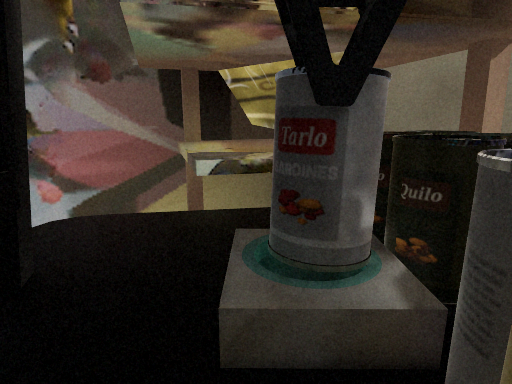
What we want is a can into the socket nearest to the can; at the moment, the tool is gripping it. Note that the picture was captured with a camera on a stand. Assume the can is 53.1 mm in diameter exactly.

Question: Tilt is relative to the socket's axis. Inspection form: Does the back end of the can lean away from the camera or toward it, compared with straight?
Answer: The back end leans 2° away from the camera.

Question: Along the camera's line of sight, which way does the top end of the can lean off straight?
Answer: Away from the camera

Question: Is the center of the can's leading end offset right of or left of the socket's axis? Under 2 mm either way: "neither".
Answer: right

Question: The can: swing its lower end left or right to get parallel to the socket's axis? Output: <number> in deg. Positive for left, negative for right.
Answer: -2
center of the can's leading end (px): (317, 249)
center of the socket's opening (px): (309, 253)
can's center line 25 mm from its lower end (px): (321, 204)
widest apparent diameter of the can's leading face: 104 px
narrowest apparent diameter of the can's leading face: 37 px
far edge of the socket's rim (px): (310, 234)
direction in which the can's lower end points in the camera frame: [-0.03, 0.98, 0.20]
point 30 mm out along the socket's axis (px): (311, 199)
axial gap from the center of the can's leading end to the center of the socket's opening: 2 mm
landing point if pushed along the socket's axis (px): (317, 254)
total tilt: 2°
